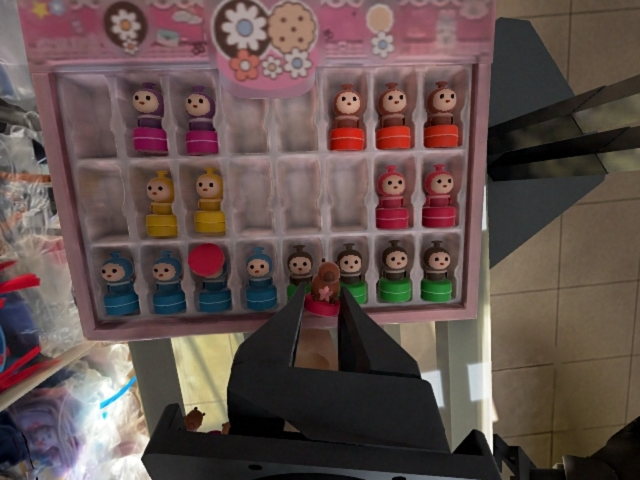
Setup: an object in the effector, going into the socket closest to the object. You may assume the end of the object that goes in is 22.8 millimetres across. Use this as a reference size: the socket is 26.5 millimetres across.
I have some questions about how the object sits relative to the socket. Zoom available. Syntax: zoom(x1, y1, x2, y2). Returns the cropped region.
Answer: zoom(220, 210, 430, 420)
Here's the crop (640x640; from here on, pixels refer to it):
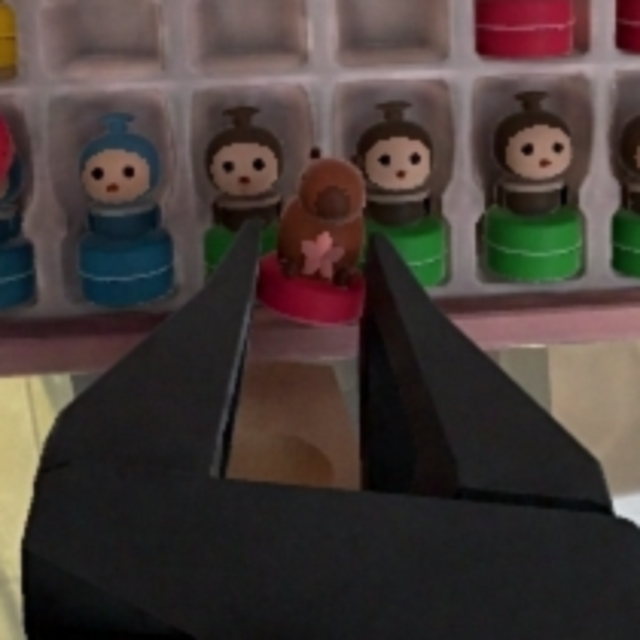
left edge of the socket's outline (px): (206, 457)
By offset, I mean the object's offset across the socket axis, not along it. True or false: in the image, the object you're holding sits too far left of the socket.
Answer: False
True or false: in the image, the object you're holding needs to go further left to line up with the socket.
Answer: True
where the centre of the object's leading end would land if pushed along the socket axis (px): (285, 462)
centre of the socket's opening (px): (270, 466)
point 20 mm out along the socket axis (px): (282, 375)
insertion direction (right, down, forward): [-0.12, 0.98, 0.15]
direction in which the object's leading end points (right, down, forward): [-0.19, 0.97, 0.17]
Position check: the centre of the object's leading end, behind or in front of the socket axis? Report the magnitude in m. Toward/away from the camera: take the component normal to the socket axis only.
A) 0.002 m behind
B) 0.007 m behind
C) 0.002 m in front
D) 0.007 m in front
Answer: A
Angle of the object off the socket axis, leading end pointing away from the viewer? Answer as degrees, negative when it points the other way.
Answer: 1
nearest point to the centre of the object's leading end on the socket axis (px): (291, 302)
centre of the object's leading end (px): (307, 299)
